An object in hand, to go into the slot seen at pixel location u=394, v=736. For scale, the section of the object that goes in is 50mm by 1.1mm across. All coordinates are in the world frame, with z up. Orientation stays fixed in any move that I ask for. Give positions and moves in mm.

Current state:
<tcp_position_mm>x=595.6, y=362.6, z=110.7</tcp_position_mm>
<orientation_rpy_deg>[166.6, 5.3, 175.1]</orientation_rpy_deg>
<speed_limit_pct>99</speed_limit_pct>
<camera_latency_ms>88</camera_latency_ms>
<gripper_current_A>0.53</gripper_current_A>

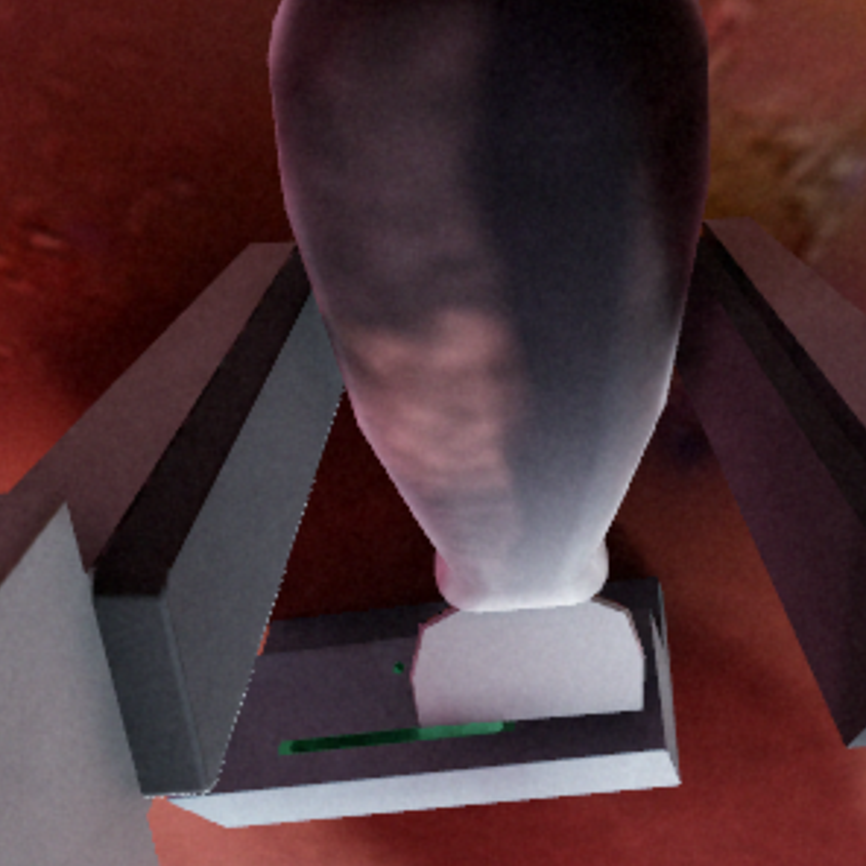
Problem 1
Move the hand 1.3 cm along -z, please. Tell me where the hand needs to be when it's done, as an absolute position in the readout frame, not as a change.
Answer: x=595.6, y=362.6, z=97.7
